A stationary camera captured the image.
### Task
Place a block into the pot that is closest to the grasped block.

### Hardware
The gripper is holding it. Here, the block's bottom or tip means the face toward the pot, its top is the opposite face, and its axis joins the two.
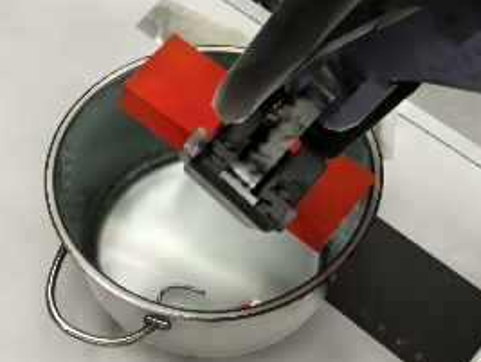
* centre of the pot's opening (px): [214, 171]
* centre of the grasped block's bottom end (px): [240, 151]
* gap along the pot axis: 10 mm
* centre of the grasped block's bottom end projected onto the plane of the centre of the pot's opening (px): [238, 169]
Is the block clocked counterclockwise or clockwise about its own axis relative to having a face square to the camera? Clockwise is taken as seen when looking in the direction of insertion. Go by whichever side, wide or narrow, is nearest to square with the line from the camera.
clockwise
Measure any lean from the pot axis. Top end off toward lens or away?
toward
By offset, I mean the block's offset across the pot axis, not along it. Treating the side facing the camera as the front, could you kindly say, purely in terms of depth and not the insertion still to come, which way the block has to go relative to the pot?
Toward the front
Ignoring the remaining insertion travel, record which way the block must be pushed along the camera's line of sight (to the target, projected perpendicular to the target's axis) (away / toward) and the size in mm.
Toward, 2 mm
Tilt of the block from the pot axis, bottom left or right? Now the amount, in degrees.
left, 9 degrees
